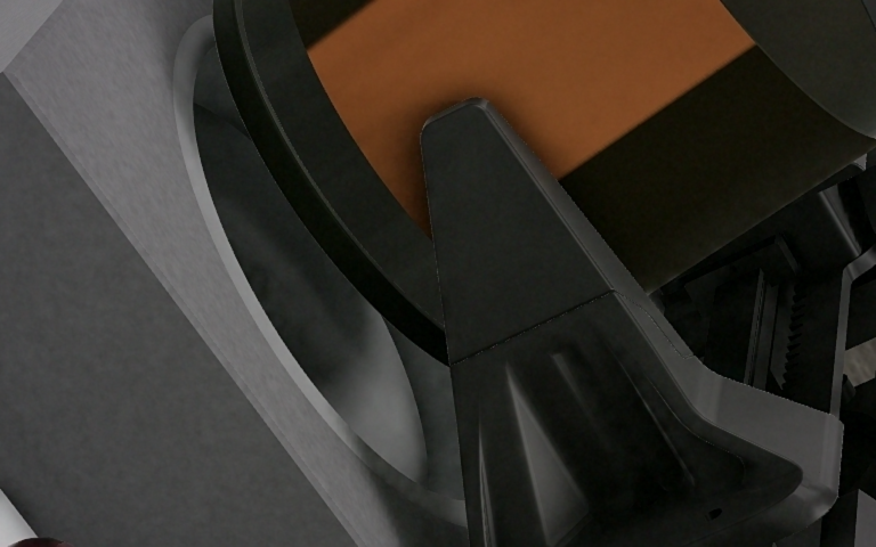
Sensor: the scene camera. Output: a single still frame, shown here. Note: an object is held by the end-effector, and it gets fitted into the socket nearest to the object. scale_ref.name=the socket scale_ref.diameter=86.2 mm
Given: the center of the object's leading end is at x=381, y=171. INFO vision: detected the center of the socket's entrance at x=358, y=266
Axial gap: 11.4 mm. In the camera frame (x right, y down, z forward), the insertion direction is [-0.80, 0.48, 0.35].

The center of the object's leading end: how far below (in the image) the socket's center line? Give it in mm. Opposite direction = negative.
-11
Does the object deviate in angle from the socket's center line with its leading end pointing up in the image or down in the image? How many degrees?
4° down
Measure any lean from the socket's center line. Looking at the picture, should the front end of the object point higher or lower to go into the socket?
higher
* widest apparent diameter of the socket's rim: 525 px
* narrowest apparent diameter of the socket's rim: 194 px
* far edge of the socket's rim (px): x=435, y=217
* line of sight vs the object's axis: 69°
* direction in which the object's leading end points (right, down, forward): [-0.77, 0.54, 0.36]
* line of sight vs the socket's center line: 68°
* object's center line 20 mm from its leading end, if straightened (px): x=480, y=110
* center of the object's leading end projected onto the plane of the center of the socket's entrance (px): x=326, y=204
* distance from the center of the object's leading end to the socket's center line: 12 mm
